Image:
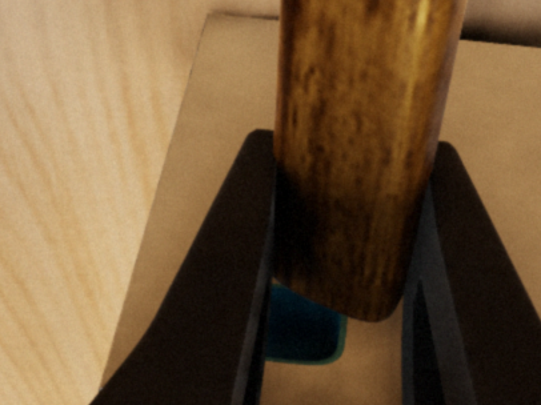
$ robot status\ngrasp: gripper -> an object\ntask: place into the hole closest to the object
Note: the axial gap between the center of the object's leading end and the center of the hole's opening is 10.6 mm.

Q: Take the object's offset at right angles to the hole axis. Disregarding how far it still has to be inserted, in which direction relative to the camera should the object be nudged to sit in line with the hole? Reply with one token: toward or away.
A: away

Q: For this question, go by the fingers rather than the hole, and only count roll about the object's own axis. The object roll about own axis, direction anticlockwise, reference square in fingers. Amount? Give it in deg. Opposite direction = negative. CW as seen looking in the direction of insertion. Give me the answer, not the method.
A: -24

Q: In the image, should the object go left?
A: Yes

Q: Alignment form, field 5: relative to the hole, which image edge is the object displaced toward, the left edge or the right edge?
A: Right edge

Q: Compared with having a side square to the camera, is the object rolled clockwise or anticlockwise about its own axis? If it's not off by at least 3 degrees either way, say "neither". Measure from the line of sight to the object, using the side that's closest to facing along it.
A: Clockwise

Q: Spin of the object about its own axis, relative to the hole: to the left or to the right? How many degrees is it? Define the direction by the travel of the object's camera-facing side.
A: Left, 20 degrees

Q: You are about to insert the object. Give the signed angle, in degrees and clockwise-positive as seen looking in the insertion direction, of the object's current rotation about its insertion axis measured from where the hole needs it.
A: +20°
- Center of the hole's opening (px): [272, 321]
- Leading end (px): [336, 286]
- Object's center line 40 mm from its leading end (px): [367, 38]
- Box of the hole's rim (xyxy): [203, 283, 340, 361]
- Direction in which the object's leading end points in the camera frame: [-0.05, 0.63, 0.77]
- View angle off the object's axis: 34 degrees
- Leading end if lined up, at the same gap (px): [273, 276]
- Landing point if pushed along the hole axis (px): [331, 330]
